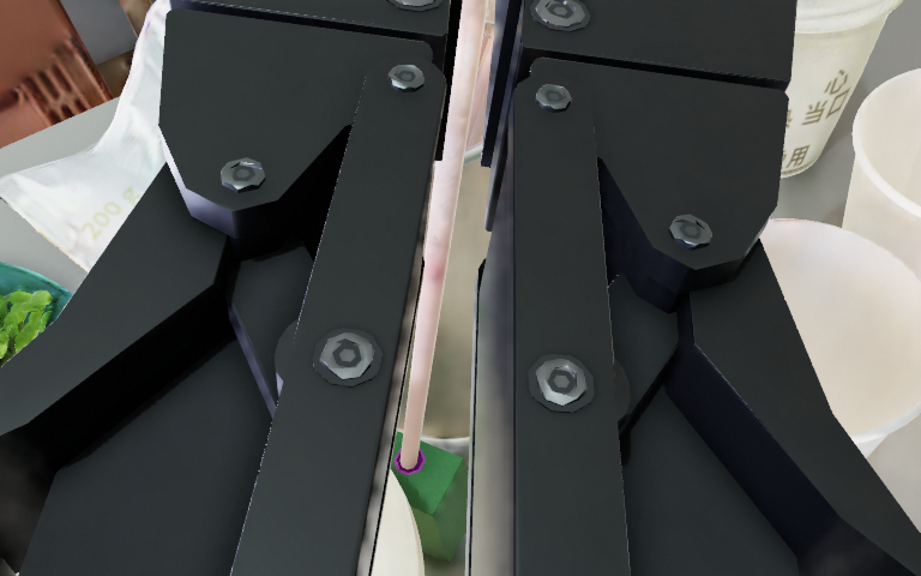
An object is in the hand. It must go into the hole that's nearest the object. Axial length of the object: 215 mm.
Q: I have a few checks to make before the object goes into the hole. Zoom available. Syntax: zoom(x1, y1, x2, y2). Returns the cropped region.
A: zoom(350, 410, 470, 530)
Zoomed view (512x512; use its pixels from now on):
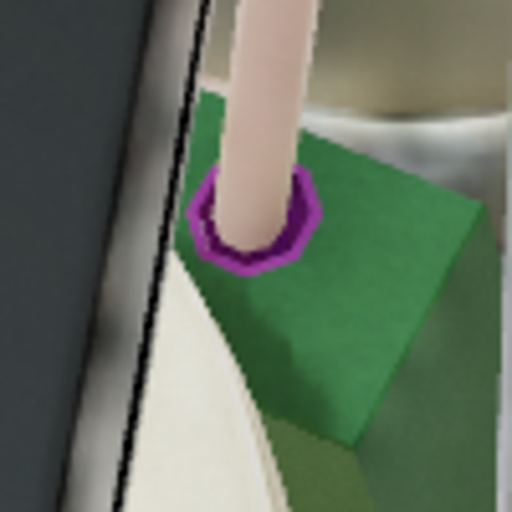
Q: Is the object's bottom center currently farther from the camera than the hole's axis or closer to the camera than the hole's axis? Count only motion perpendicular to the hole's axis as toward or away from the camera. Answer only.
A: Closer
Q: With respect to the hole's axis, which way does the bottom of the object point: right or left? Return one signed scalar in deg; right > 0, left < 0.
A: -12
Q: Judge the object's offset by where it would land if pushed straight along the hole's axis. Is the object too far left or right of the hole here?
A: left
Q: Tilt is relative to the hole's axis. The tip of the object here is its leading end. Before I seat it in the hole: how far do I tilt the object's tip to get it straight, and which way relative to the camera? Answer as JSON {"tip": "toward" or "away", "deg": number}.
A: {"tip": "toward", "deg": 5}
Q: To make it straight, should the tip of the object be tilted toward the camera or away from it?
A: The tip should be tilted 5° toward the camera.
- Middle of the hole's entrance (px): (254, 212)
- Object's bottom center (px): (248, 221)
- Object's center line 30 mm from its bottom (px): (273, 39)
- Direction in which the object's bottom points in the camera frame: [-0.11, 0.60, 0.79]
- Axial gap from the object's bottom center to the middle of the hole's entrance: 0.15 cm
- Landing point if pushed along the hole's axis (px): (251, 229)
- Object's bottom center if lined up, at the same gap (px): (251, 204)
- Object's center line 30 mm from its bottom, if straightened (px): (183, 36)
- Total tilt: 13°
